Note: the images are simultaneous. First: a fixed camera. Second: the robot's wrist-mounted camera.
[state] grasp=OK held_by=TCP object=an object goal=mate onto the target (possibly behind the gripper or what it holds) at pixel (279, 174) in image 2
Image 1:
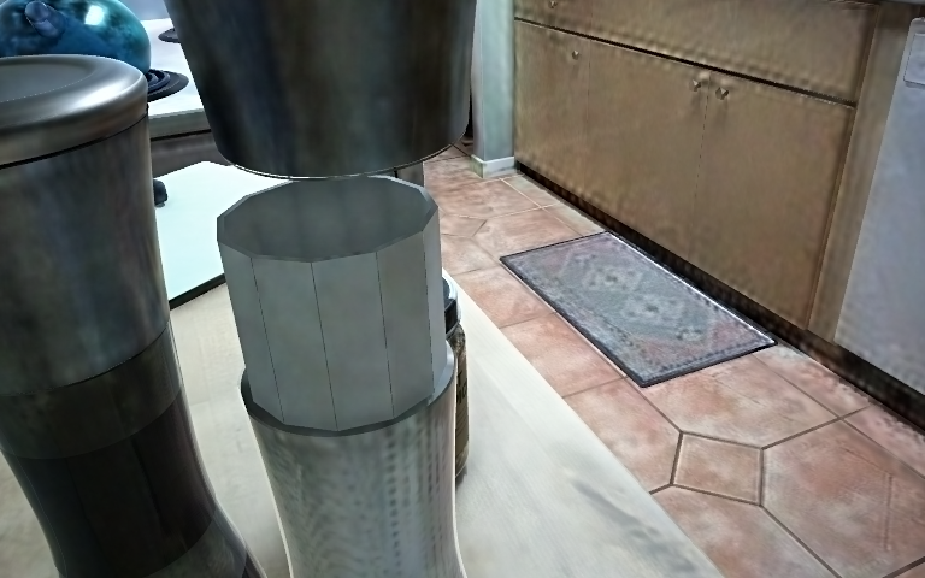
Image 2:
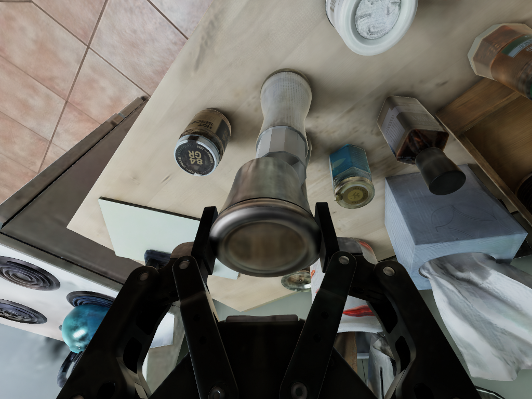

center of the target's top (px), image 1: (327, 212)
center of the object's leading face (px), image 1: (345, 128)
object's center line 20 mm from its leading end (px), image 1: (330, 21)
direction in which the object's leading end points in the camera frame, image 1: [0.04, 0.83, 0.56]
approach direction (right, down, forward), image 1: [0.04, 0.87, 0.49]
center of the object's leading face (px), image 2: (266, 184)
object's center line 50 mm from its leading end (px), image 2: (265, 234)
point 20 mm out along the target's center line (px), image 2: (278, 190)
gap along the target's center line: 14.1 mm
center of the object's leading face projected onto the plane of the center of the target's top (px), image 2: (268, 173)
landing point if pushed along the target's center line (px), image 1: (353, 195)

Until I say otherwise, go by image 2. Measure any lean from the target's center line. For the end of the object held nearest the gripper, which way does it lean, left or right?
right

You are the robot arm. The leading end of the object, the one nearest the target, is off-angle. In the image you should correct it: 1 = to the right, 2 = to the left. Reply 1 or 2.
1

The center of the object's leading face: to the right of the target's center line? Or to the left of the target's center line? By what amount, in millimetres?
left, 9.0 mm

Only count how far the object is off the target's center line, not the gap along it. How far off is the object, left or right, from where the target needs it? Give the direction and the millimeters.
9.0 mm left

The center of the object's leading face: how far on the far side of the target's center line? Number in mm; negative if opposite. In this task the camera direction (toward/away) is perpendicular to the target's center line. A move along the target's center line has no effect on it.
0.0

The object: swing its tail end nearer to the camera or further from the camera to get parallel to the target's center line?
further

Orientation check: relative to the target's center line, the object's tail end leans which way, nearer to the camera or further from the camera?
nearer
